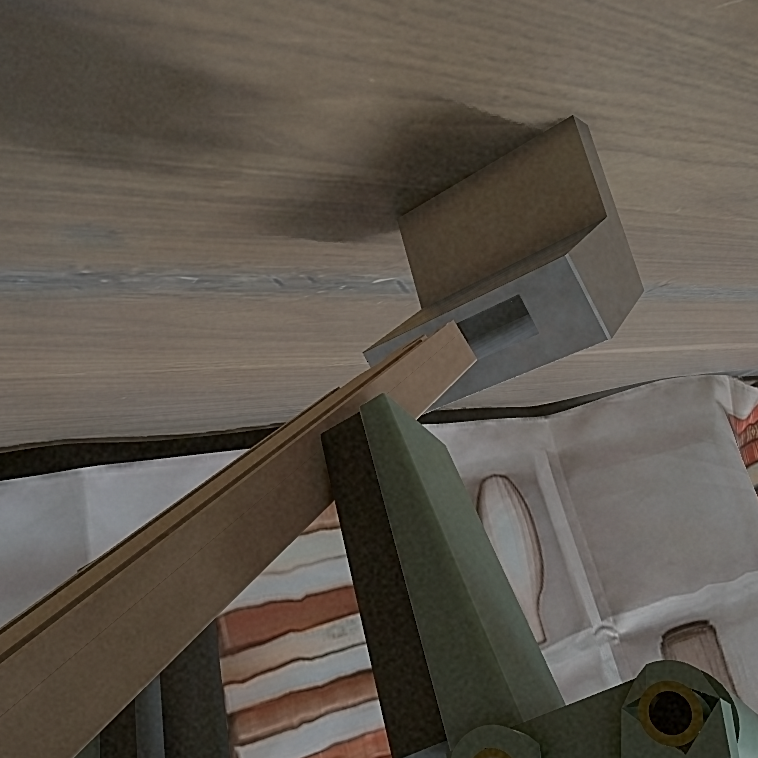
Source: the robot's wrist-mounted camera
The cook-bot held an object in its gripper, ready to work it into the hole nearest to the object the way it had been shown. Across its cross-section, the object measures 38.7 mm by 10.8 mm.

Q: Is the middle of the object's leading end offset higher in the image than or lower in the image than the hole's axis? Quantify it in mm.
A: 1.9 mm higher
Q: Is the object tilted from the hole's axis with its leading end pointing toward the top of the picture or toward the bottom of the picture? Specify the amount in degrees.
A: 5° down
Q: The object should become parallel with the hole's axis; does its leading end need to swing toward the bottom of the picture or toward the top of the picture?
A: Up
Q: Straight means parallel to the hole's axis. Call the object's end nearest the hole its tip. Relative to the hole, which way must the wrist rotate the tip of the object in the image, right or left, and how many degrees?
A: Right, 4 degrees
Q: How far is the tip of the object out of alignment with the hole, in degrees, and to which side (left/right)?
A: 4 degrees, left
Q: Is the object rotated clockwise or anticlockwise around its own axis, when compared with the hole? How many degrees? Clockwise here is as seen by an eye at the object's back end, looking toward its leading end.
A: 4° anticlockwise
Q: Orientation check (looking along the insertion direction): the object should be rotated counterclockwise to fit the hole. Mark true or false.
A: False
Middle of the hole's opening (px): (467, 341)
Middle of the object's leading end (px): (423, 357)
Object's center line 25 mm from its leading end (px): (387, 387)
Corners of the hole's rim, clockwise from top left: (401, 349), (518, 294), (539, 333), (421, 384)
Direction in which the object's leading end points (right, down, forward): [0.41, -0.32, 0.86]
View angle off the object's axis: 26°
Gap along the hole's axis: 20.0 mm
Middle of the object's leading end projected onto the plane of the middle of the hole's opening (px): (452, 332)
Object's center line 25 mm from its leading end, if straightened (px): (380, 394)
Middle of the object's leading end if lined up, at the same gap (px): (439, 367)
